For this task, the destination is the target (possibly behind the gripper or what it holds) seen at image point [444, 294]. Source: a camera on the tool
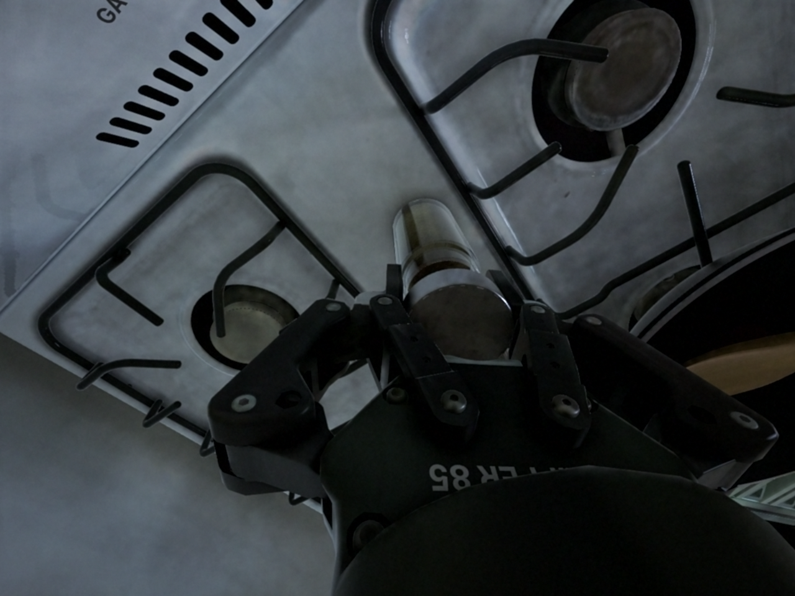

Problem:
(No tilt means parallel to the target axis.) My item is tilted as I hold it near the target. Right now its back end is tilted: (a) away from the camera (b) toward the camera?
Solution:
b
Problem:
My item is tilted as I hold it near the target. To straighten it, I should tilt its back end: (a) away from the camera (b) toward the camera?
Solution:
a
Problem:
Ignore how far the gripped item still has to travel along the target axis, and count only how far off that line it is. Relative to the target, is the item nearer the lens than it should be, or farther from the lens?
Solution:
Nearer
